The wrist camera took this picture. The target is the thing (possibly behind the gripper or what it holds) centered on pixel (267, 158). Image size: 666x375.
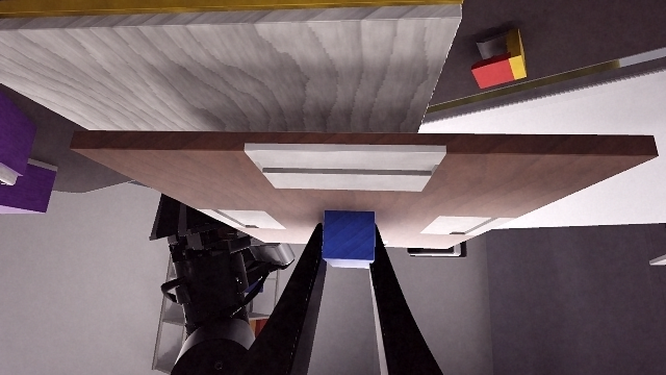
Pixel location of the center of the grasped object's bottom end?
(351, 213)
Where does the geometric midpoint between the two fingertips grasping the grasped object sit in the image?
(350, 224)
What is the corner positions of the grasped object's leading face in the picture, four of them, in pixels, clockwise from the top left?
(73, 129), (655, 134), (446, 241), (265, 235)
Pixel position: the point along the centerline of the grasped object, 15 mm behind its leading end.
(350, 253)
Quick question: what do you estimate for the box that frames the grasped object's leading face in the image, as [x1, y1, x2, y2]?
[73, 129, 655, 241]
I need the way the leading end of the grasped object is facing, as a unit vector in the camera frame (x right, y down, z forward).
[0.04, -0.96, 0.28]
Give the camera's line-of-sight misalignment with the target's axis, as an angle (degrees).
71 degrees
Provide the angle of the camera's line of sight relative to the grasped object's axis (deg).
78 degrees
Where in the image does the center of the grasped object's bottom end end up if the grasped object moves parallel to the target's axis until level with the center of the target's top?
(352, 165)
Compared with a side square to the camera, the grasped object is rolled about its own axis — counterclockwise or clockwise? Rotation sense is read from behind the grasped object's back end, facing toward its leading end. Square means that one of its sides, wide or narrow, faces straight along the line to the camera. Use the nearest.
counterclockwise
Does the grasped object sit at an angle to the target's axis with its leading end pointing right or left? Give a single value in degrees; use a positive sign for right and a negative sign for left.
0
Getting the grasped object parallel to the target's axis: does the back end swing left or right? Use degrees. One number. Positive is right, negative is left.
0
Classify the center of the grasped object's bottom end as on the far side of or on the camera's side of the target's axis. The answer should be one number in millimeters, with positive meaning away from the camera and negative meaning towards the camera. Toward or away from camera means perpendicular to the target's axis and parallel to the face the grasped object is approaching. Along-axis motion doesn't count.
2.5
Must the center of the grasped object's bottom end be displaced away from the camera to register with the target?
no
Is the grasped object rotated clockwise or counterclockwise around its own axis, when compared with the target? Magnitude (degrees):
clockwise, 1 degree
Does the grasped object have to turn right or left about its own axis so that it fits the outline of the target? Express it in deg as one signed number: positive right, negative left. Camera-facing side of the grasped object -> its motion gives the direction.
-1
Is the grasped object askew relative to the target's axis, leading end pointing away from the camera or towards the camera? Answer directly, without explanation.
away
